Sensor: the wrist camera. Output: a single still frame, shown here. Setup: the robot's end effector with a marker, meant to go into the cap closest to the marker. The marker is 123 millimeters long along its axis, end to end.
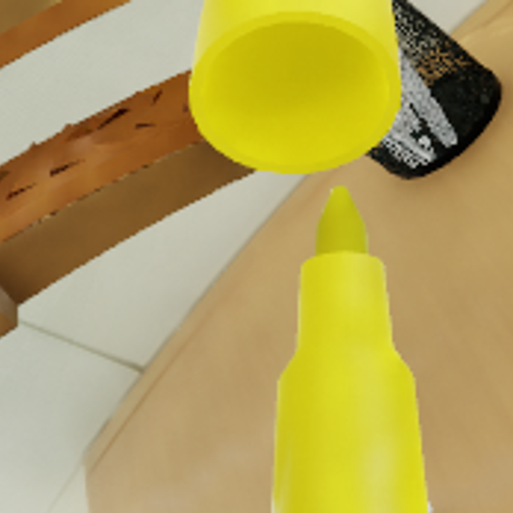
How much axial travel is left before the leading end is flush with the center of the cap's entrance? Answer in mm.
3.6 mm

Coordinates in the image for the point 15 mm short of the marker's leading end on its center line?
(346, 394)

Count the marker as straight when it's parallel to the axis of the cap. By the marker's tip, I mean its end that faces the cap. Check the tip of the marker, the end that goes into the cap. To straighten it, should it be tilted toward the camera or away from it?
Away from it

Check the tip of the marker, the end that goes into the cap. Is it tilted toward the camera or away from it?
Toward the camera

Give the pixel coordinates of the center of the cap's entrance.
(295, 96)

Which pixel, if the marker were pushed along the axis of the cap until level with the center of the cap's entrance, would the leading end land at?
(338, 163)

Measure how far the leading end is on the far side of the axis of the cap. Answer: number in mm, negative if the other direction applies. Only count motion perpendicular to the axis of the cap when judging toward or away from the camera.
5.7

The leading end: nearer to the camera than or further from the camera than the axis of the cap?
further

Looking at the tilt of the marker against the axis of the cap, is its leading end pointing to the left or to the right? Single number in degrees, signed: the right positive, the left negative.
0

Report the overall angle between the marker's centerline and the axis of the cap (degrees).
29
